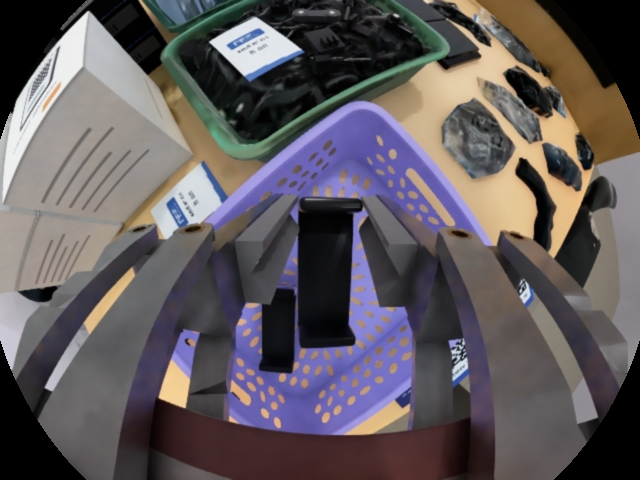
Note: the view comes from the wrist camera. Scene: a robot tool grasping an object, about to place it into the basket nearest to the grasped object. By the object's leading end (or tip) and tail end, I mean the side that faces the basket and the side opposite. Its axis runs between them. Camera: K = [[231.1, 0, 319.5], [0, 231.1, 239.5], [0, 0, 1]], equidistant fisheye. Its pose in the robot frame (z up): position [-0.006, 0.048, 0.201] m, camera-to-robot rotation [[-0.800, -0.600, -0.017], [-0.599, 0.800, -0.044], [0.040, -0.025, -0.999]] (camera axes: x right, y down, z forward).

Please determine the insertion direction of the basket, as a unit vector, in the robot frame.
[0.00, 0.00, -1.00]
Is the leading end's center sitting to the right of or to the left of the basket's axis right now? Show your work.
Leading end at (324, 269), basket at (329, 306)
Gap along the axis ≈ 7.7 mm
Pushed straight in, it lands at (323, 267)
Its miss has a component of 5.9 px to the left
Scale that way ≈ 1.68 px/mm
Offset = 5.9 / 1.68 = 3.5 mm
Answer: left
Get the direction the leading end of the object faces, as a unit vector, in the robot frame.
[0.14, -0.04, -0.99]
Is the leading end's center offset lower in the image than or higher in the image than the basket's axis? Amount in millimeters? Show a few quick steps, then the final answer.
Leading end at (324, 269), basket at (329, 306)
Gap along the axis ≈ 7.7 mm
Pushed straight in, it lands at (323, 267)
Its miss has a component of 38.3 px toward the top of the picture
Scale that way ≈ 1.64 px/mm
Offset = 38.3 / 1.64 = 23.4 mm
Answer: higher, 23.4 mm
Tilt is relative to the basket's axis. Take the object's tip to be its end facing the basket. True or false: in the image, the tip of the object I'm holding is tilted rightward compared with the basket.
False
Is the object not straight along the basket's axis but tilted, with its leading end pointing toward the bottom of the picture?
no
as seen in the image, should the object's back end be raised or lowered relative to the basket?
it should be raised.
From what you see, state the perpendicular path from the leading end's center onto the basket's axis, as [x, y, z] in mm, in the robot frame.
[-16.8, 16.6, 0.0]
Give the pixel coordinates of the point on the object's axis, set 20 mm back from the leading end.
(330, 278)
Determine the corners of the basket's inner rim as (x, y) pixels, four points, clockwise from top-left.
(139, 308), (365, 100), (503, 275), (294, 455)
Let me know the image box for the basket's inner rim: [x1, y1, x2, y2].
[139, 100, 503, 455]
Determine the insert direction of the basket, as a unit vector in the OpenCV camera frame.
[-0.04, 0.02, 1.00]
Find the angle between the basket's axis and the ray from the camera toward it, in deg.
16 degrees
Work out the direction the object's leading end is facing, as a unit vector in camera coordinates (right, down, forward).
[-0.12, -0.09, 0.99]
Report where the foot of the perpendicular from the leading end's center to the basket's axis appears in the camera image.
(330, 309)
